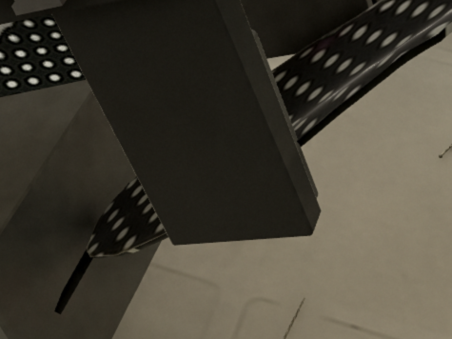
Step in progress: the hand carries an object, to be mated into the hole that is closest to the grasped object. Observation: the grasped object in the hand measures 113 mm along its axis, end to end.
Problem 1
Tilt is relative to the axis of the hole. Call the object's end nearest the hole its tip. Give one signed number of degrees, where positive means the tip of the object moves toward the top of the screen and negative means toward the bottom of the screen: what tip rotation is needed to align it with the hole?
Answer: 18

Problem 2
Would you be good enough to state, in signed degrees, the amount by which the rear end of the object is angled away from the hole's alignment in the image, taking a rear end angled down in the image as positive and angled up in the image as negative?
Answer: -18°

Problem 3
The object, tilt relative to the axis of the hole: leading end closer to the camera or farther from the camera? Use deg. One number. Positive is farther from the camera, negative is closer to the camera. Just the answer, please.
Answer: 14

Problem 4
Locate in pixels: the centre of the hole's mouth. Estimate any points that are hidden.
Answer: (94, 244)

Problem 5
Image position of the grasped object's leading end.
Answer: (96, 227)

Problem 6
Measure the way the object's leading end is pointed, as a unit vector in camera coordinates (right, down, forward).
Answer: [-0.60, 0.37, 0.71]

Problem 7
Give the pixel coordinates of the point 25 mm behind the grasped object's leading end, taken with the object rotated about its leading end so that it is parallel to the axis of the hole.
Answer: (188, 217)

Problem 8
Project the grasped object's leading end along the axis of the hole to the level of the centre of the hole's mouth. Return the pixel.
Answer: (94, 228)
